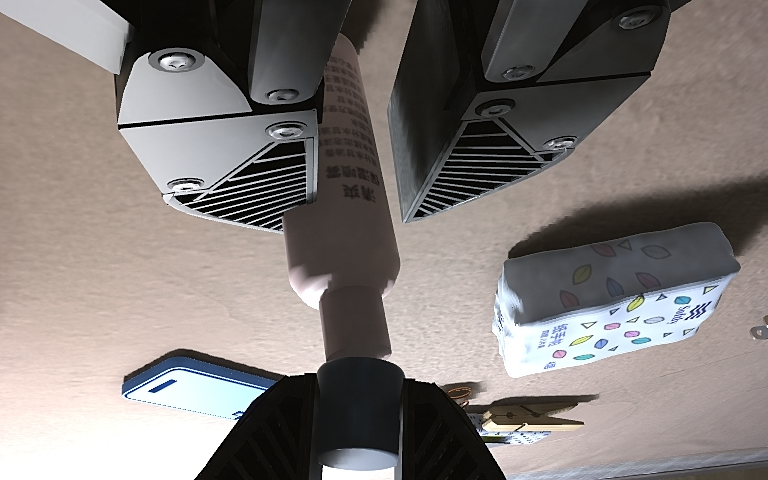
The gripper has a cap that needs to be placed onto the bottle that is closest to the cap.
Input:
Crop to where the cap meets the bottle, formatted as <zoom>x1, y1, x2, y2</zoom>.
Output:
<zoom>280, 280, 480, 480</zoom>
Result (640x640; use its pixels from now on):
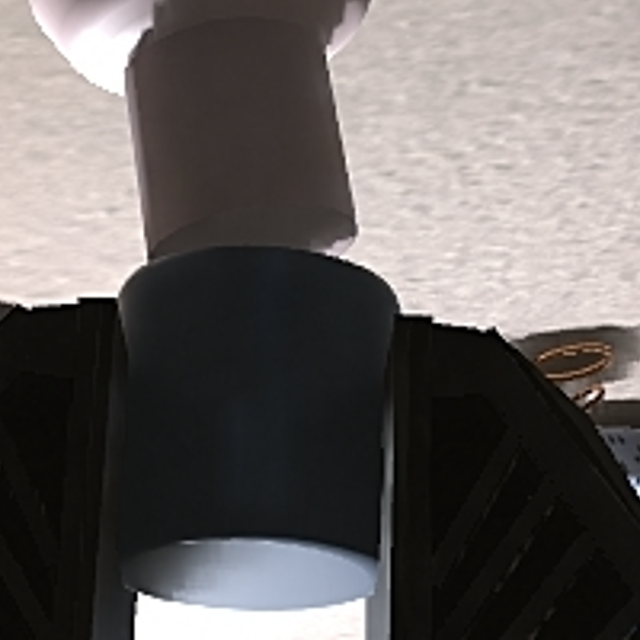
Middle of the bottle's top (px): [253, 248]
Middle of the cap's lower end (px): [260, 293]
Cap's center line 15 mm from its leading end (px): [246, 577]
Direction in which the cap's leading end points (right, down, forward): [0.03, -0.85, 0.53]
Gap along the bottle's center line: 2.8 mm
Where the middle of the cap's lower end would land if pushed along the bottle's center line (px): [251, 244]
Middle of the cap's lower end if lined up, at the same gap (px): [261, 297]

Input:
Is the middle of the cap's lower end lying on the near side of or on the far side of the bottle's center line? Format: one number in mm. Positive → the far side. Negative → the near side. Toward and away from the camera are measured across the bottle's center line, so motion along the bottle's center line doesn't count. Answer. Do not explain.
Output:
-0.6

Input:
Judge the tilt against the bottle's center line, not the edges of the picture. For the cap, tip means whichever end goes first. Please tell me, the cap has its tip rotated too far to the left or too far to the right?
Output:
Too far to the right.

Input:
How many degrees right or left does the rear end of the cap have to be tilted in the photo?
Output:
12° right.
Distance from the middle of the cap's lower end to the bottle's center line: 0.6 mm
